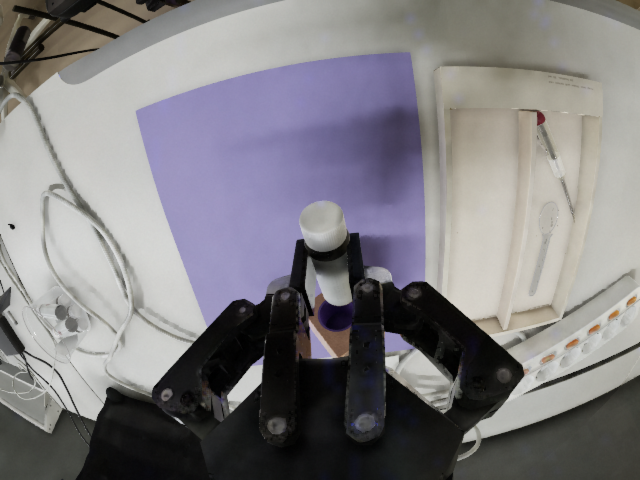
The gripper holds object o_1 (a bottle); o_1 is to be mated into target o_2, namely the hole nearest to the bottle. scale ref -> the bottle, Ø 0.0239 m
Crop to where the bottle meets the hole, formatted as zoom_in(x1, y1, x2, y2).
zoom_in(230, 160, 420, 350)
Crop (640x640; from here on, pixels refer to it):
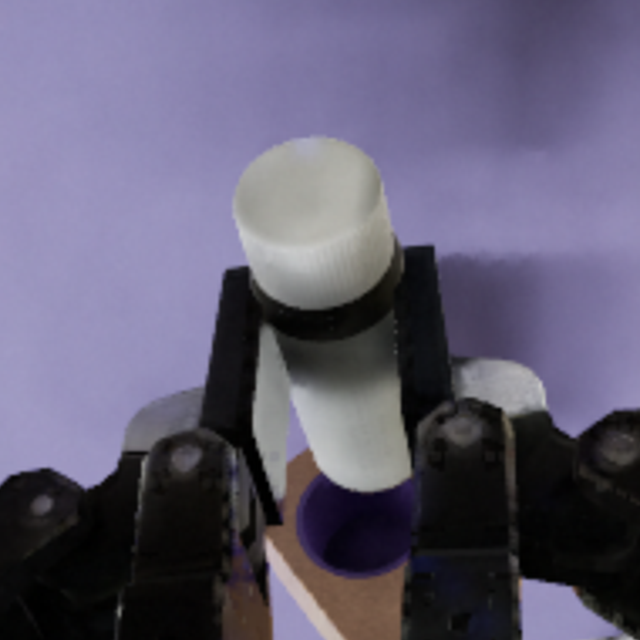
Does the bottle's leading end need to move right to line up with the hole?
No
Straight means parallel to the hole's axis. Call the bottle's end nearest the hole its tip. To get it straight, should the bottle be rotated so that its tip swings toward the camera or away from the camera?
Toward the camera
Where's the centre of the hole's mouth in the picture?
[362, 516]
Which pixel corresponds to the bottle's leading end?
[372, 442]
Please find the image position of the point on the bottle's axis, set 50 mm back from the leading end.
[335, 302]
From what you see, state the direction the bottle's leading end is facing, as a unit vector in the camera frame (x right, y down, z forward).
[0.17, 0.59, 0.79]
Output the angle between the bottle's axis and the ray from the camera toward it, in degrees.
27°
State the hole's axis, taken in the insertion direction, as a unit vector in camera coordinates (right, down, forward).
[0.17, 0.63, 0.76]
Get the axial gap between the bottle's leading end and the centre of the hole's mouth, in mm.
30.6 mm
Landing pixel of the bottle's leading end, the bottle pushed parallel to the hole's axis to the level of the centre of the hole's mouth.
[387, 507]
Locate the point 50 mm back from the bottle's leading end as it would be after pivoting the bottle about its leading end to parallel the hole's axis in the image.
[336, 289]
